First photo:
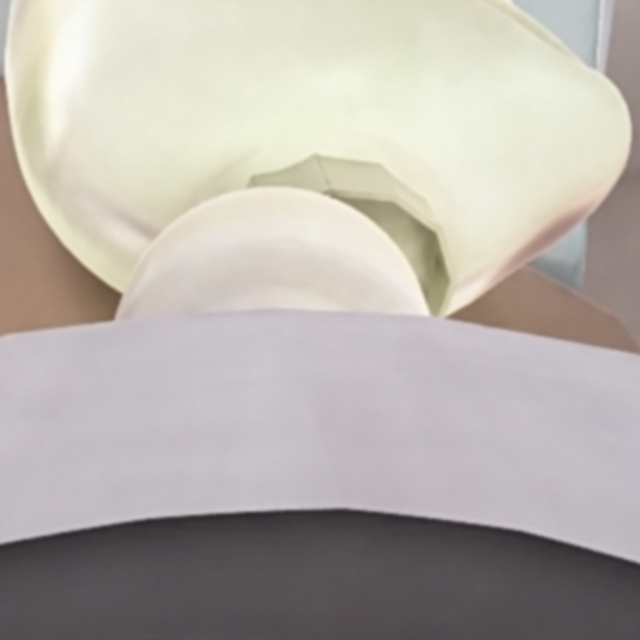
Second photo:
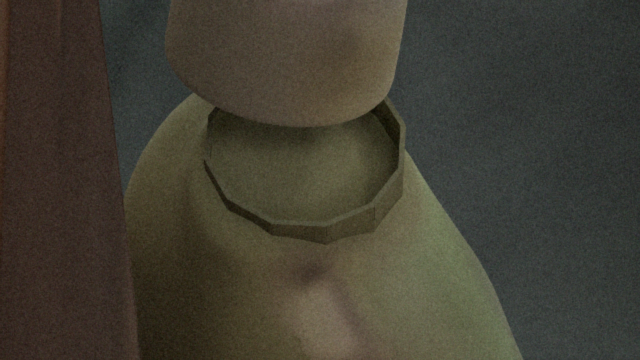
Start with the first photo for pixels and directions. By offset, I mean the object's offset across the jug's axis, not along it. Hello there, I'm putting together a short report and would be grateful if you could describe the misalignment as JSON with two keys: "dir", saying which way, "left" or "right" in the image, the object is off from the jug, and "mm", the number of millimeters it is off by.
{"dir": "left", "mm": 13.8}

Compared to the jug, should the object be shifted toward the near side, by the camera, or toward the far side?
Toward the far side, 7.5 mm.

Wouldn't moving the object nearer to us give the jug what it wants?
No

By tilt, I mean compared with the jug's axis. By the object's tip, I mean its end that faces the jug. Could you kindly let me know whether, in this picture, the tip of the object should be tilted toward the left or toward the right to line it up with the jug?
The tip should be tilted toward the left.

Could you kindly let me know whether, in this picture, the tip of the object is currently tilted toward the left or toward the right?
The tip is tilted toward the right.

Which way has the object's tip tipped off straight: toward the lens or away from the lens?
Away from the lens, by 22°.

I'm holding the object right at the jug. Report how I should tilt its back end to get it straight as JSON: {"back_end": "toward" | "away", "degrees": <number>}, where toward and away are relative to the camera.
{"back_end": "away", "degrees": 22}
